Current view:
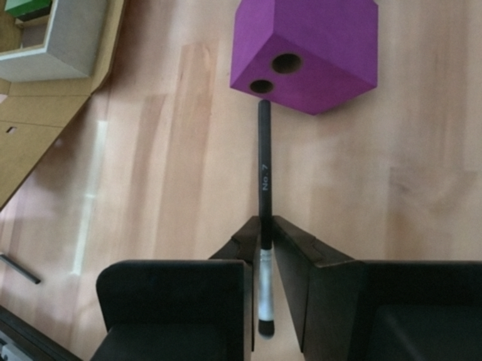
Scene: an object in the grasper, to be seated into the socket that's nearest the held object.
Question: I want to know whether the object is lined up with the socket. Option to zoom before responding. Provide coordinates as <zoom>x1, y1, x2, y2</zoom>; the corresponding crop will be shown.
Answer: <zoom>200, 60, 310, 170</zoom>
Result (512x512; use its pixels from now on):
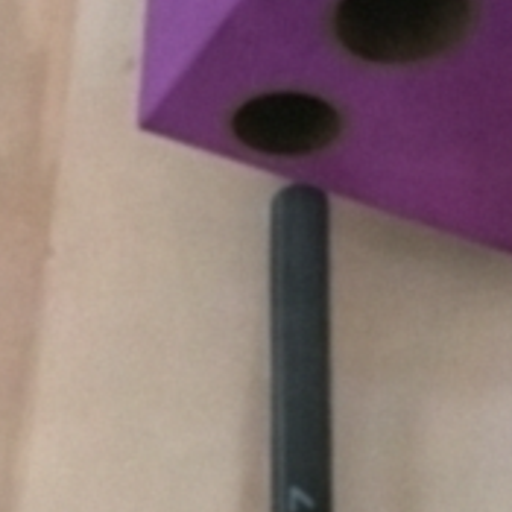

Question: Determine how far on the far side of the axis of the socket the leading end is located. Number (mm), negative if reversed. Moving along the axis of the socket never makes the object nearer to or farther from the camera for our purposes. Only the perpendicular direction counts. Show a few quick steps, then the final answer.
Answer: Leading end at [298, 184], socket at [286, 125]
Gap along the axis ≈ 8.9 mm
Pushed straight in, it lands at [303, 110]
Its miss has a component of 15.1 px towards the camera
Scale that way ≈ 5.05 px/mm
Offset = 15.1 / 5.05 = 3.0 mm
Final answer: -3.0

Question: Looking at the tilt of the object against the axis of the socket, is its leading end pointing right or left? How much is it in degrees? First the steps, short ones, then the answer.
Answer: Leading end at [298, 184]
30 mm back along its center line: [301, 448]
If it were straight, that would be at [282, 441]
The difference has a component of 19.7 px right
At about 8.8 px/mm, that's 19.7 / 8.8 = 2.2 mm
Its back end leans asin(2.2 / 30) = 4° that way, so its leading end points left
Final answer: left, 4°

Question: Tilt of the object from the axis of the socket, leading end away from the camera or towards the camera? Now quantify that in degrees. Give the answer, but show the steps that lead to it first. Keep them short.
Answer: If it were straight, the object would be seen about 62° from end-on
It's seen about 71° from end-on
Its back end leans 71 - 62 = 9° away from the camera, so its leading end points towards the camera
Final answer: towards, 9°

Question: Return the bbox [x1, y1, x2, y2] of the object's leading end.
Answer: [268, 173, 328, 194]

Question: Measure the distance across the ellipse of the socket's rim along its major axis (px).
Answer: 110 px

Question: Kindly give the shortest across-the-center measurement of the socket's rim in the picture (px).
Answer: 63 px

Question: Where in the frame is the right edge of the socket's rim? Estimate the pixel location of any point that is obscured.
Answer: [341, 126]

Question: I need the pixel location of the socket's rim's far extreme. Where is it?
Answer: [284, 155]

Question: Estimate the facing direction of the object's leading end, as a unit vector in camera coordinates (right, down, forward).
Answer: [-0.02, -1.00, -0.07]
